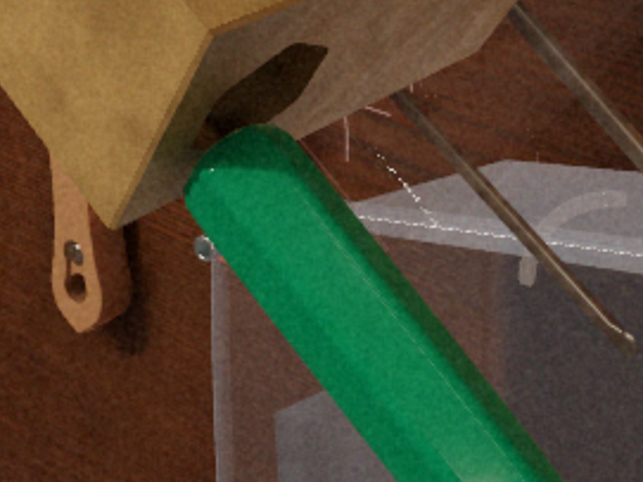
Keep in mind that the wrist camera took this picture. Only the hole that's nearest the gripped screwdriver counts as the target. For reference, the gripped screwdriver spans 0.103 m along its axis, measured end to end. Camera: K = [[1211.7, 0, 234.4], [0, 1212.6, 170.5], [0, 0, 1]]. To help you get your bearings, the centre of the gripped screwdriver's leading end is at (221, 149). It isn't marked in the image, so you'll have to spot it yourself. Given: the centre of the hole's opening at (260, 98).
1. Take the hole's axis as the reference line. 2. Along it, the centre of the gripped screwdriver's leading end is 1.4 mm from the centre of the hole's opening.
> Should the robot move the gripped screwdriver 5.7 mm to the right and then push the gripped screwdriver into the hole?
Yes. It's already straight, so go ahead.
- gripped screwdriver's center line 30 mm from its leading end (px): (428, 413)
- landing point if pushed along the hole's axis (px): (212, 138)
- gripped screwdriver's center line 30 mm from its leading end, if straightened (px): (431, 410)
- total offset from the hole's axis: 5.7 mm
